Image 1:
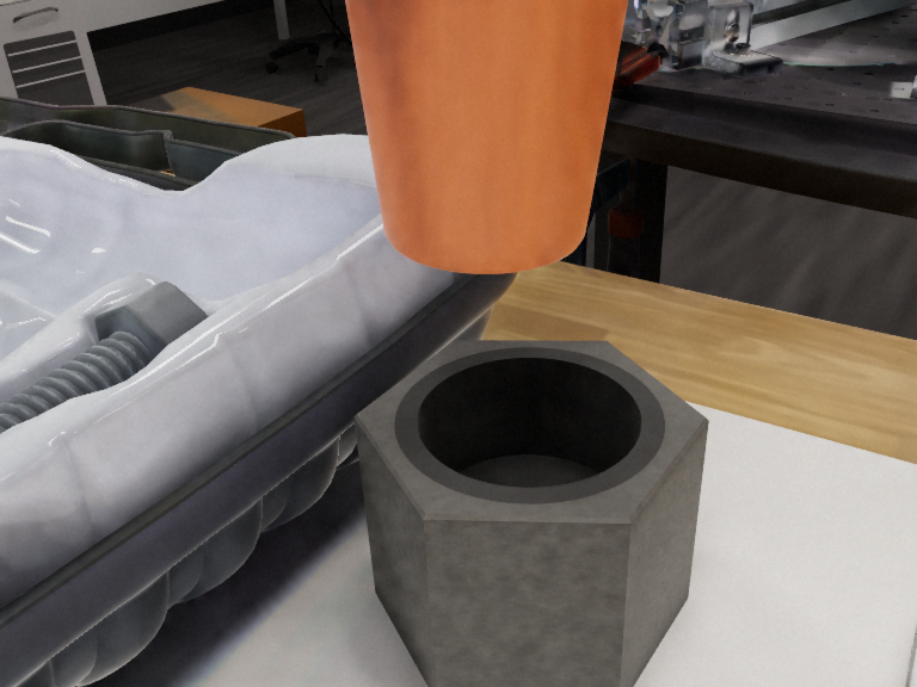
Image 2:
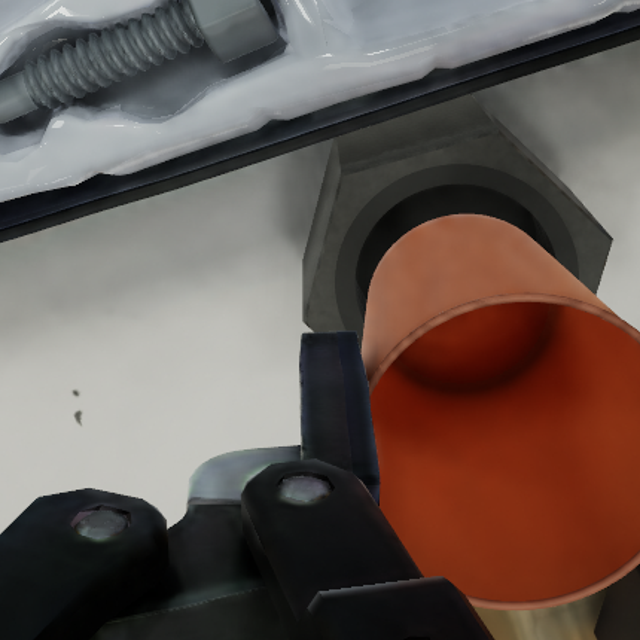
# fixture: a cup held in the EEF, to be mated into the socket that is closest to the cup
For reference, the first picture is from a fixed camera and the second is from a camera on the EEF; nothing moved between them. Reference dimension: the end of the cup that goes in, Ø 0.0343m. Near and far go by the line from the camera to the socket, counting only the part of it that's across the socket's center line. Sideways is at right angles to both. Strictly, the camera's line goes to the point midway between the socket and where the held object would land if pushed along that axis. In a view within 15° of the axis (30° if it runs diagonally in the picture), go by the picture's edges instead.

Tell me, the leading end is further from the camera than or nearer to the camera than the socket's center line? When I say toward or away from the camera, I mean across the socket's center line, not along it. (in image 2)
nearer

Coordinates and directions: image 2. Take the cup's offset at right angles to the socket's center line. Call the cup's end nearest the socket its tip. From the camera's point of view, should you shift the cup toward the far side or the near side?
The far side

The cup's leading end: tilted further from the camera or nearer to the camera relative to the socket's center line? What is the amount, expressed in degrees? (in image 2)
2 degrees nearer

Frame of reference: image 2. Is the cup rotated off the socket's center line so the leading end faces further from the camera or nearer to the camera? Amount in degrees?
2 degrees nearer
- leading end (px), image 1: (484, 232)
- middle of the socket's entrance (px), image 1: (528, 415)
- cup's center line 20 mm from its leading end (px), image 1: (486, 98)
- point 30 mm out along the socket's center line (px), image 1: (527, 247)
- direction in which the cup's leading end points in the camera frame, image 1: [0.00, 0.86, 0.51]
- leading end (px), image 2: (462, 303)
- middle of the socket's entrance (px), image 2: (456, 282)
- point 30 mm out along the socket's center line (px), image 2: (478, 338)
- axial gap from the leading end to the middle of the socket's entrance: 0.0312 m
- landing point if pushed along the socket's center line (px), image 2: (441, 248)
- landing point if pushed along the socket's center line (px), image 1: (489, 406)
